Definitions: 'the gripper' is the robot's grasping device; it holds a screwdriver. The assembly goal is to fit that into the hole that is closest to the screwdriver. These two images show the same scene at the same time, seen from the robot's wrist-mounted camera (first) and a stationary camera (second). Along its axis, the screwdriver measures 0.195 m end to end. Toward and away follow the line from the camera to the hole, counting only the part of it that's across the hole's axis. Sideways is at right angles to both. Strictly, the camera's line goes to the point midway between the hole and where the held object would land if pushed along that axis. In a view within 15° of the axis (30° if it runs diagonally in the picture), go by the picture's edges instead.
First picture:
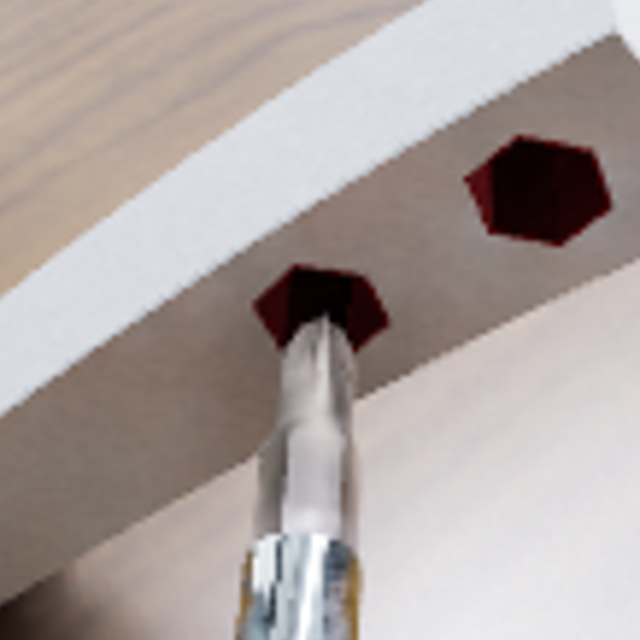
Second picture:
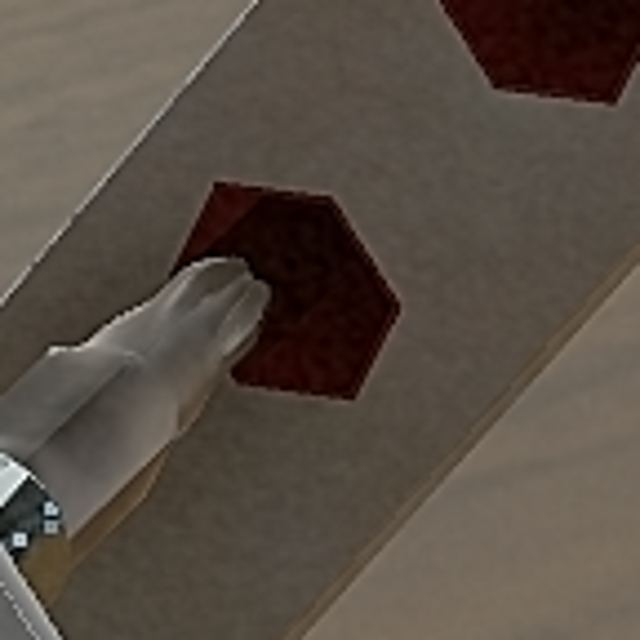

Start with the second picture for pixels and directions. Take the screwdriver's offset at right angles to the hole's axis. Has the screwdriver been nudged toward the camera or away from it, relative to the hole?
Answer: Toward it
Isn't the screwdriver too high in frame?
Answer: Yes
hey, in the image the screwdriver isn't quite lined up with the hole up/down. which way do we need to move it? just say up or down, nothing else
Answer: down
